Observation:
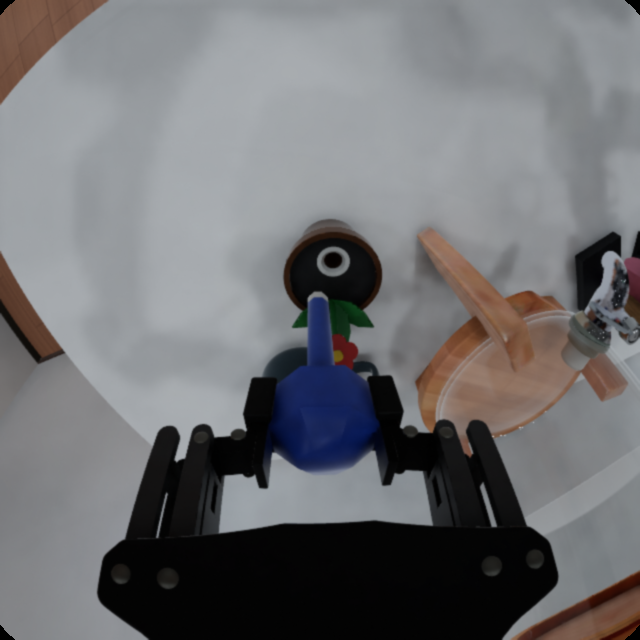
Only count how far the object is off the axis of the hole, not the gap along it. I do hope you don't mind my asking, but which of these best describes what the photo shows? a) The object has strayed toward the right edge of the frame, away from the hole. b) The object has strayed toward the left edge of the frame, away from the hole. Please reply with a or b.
b
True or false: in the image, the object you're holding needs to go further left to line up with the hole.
False
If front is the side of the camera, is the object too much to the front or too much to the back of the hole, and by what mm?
Too much to the front, 5.2 mm.
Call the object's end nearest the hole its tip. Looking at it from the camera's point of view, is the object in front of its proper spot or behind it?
front
